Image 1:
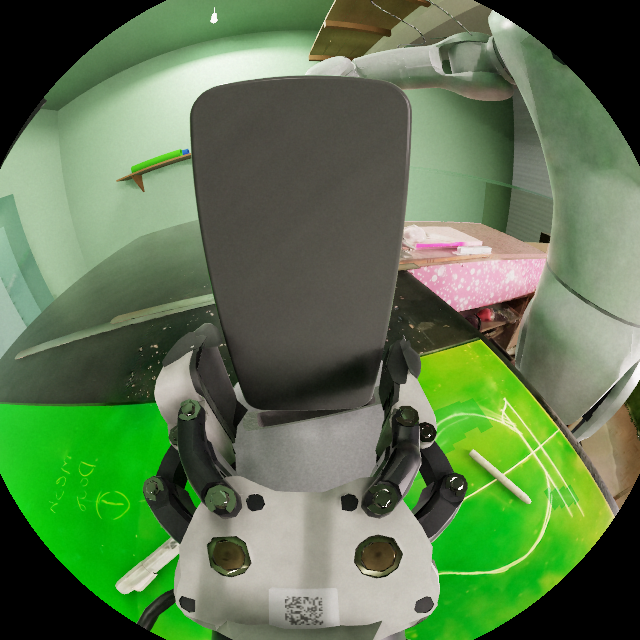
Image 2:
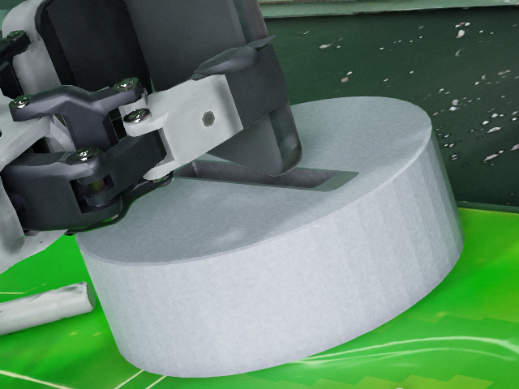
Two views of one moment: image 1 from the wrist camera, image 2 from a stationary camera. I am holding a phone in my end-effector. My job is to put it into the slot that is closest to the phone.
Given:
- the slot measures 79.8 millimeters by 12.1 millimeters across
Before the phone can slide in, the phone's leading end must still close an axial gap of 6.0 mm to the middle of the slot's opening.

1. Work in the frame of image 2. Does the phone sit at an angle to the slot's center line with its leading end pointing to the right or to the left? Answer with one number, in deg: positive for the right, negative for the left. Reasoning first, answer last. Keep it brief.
Leading end at (238, 157)
50 mm back along its center line: (197, 30)
If it were straight, that would be at (194, 29)
The difference has a component of 3.1 px to the right
At about 2.87 px/mm, that's 3.1 / 2.87 = 1.1 mm
Its rear end leans asin(1.1 / 50) = 1° that way, so its leading end points to the left
=> -1
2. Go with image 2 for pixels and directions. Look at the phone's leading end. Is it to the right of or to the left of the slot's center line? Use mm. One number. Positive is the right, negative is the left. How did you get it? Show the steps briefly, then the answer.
Leading end at (238, 157), slot at (251, 174)
Gap along the axis ≈ 6.0 mm
Pushed straight in, it lands at (243, 172)
Its miss has a component of 6.5 px to the left
Scale that way ≈ 2.79 px/mm
Offset = 6.5 / 2.79 = 2.3 mm
=> -2.3
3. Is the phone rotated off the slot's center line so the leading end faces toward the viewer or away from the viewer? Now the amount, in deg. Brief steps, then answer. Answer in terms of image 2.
Leading end at (238, 157)
50 mm back along its center line: (197, 30)
If it were straight, that would be at (194, 29)
The difference has a component of 2.1 px toward the viewer
At about 0.72 px/mm, that's 2.1 / 0.72 = 2.9 mm
Its rear end leans asin(2.9 / 50) = 3° that way, so its leading end points away from the viewer
=> 3° away
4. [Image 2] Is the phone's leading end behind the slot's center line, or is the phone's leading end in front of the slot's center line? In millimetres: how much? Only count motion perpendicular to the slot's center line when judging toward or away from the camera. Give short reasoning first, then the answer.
Image 2: leading end at (238, 157), slot at (251, 174)
Image 1: leading end at (308, 405), slot at (316, 409)
Let g be the gap along the axis, d the offset away from image 2's camera, and s the offset to the right in image 2
s ≈ -2.3 mm
In image 2 it looks 7.0 mm out along the axis: 0.94 g + 0.33 d = 7.0
In image 1 it looks -4.7 mm across the axis (right is positive): -0.86 d + 0.51 s = -4.7
Solving: g = 6.0 mm, d = 4.1 mm
=> 4.1 mm behind
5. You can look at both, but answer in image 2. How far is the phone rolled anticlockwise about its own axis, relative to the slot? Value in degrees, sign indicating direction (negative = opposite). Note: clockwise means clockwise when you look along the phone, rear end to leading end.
-10
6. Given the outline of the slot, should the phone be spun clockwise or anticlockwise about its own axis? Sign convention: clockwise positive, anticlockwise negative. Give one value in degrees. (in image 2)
-10
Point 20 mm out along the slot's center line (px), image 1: (314, 390)
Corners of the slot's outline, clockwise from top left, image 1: (256, 412), (371, 389), (377, 402), (257, 427)
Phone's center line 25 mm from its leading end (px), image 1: (307, 379)
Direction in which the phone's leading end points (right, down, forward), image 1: [0.00, 0.82, 0.57]
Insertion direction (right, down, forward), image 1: [0.06, 0.82, 0.56]
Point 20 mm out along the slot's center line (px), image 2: (233, 123)
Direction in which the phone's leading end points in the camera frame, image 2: [0.28, 0.87, 0.40]
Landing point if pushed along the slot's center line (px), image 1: (309, 410)
